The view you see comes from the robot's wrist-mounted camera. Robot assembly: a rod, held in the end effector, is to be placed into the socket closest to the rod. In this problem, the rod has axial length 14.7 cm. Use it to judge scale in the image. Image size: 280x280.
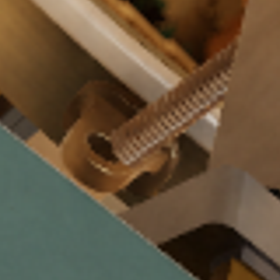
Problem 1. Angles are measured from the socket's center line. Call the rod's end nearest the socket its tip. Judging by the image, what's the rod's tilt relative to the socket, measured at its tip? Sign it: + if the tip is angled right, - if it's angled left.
-14.9°
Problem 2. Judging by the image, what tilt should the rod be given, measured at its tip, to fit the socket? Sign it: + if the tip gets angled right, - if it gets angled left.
14.9°
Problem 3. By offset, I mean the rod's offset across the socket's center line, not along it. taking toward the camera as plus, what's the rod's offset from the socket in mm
+10 mm
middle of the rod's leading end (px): [121, 151]
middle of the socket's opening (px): [105, 147]
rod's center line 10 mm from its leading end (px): [168, 116]
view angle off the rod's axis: 61.0°
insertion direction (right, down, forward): [-0.54, 0.80, 0.26]
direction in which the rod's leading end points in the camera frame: [-0.72, 0.62, 0.33]
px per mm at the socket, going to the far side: 2.9
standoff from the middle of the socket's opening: 6 mm
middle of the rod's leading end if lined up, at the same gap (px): [125, 118]
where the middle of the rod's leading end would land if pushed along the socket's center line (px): [100, 181]
